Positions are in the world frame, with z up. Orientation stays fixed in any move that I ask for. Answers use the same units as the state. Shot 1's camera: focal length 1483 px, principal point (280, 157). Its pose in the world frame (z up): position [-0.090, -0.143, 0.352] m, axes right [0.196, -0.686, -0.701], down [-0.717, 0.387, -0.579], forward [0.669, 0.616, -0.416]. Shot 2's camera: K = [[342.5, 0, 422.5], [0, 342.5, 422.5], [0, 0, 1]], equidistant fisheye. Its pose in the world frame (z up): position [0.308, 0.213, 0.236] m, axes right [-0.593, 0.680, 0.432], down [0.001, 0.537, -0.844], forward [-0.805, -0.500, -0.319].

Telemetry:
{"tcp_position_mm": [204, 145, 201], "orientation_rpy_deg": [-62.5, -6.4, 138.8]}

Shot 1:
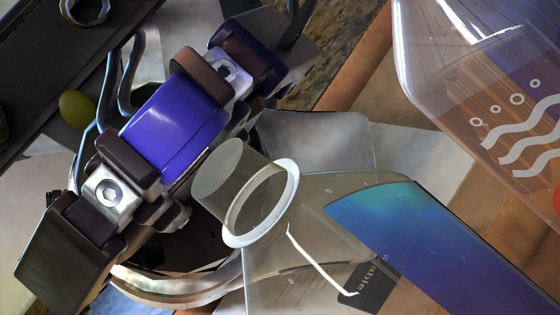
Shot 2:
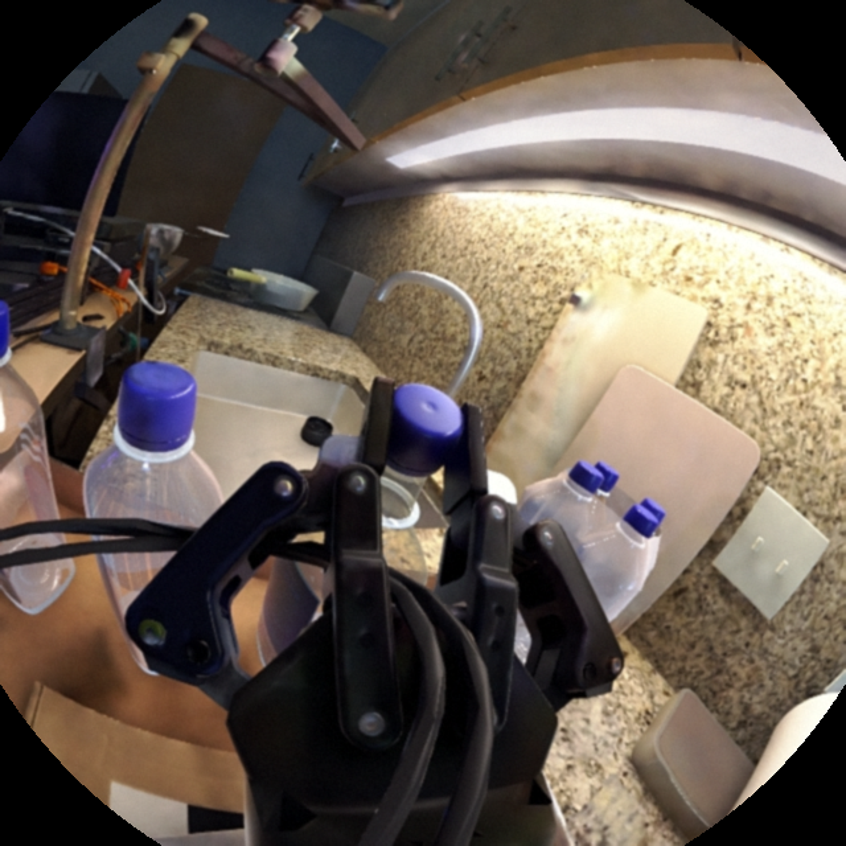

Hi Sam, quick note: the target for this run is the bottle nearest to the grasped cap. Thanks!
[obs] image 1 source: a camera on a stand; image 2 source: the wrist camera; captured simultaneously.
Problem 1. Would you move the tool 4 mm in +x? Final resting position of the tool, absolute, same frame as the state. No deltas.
[208, 145, 201]

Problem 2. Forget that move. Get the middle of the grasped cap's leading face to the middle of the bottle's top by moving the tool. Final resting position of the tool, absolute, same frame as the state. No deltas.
[204, 145, 193]
